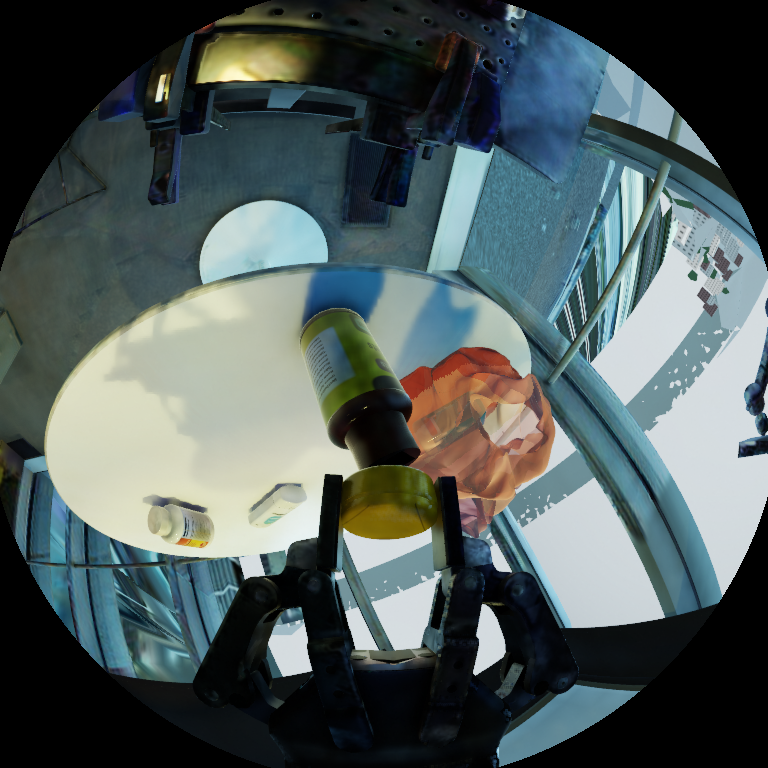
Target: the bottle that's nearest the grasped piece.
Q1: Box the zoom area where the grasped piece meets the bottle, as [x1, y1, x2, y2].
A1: [290, 420, 470, 600]
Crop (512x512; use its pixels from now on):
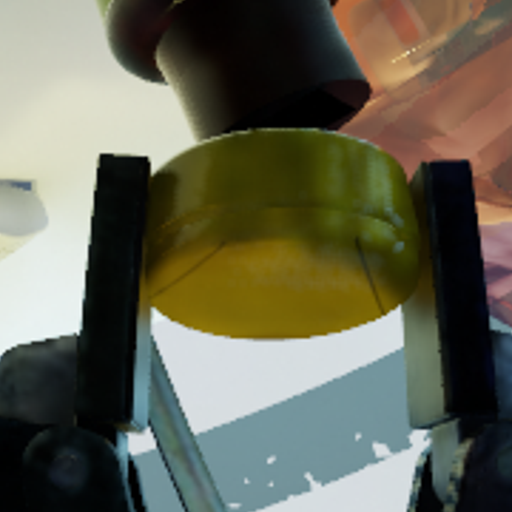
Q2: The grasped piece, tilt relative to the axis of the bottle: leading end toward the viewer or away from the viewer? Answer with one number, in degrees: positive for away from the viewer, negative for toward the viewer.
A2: 18
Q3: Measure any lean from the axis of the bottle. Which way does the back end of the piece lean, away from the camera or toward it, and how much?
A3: Toward the camera, 18 degrees.
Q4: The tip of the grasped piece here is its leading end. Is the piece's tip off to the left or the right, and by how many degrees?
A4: The right, 18°
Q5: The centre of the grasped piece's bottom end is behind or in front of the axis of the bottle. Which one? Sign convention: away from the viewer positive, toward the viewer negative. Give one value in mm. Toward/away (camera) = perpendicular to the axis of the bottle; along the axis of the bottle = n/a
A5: -16
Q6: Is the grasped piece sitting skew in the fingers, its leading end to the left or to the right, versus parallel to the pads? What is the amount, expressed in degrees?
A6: left, 1 degree
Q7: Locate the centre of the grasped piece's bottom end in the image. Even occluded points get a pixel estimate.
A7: (277, 202)
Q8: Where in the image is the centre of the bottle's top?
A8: (288, 128)
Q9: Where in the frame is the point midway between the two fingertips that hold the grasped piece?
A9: (279, 178)
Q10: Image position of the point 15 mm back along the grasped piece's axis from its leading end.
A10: (281, 290)
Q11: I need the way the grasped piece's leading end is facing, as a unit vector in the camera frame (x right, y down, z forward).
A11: [-0.03, -0.62, 0.79]
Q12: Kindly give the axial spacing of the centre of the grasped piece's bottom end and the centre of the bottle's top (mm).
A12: 15 mm
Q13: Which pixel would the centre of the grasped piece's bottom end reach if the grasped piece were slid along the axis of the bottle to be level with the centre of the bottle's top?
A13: (238, 117)
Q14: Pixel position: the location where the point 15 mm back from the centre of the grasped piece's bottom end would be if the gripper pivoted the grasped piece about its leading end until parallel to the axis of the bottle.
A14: (318, 289)
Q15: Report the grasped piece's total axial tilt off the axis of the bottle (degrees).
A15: 26 degrees
